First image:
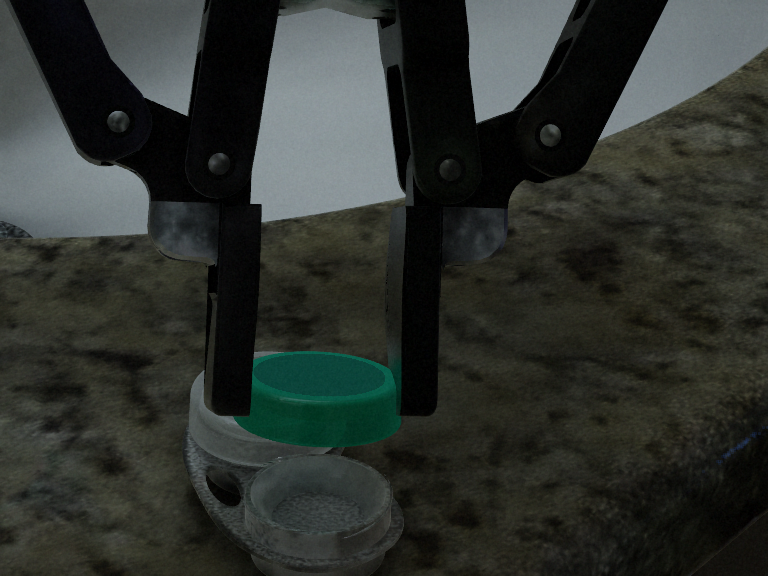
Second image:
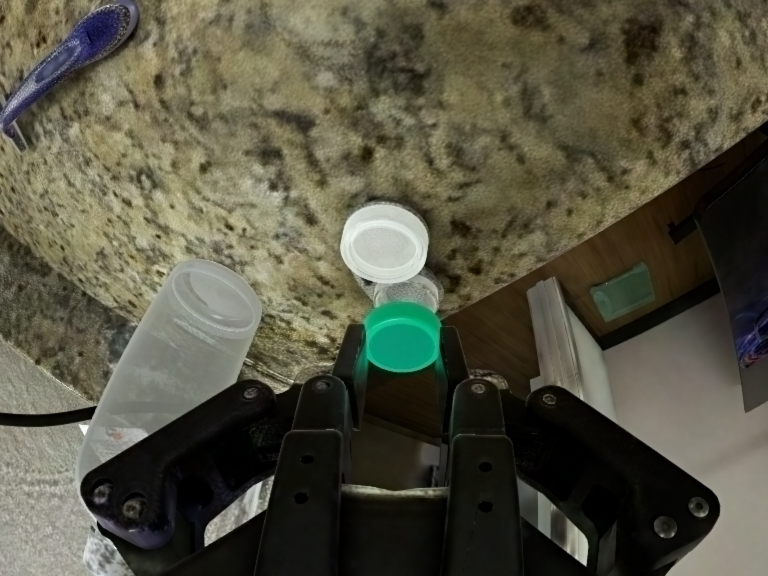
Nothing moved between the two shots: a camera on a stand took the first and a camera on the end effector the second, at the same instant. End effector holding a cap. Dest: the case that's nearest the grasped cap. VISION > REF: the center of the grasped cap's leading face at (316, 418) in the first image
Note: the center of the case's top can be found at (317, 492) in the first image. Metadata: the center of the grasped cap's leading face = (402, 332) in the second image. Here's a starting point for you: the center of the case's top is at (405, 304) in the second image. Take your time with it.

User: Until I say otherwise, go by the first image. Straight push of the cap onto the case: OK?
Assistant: Not yet. Swing the cap's back end 3 deg left and 12 deg towards the camera, pivoting on its leading end. Shift the cap 2 mm towards the camera. Then push it straight on.

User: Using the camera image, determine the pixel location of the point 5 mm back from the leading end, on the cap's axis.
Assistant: (318, 393)

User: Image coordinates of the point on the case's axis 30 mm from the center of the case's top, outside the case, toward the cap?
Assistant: (318, 353)

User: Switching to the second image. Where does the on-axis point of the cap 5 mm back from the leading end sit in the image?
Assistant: (401, 341)

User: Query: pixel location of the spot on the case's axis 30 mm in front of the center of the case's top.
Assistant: (399, 368)

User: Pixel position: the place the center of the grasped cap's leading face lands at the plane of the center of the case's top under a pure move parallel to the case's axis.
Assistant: (405, 302)

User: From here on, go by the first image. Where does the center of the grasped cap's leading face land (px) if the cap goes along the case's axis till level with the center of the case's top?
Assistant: (316, 487)
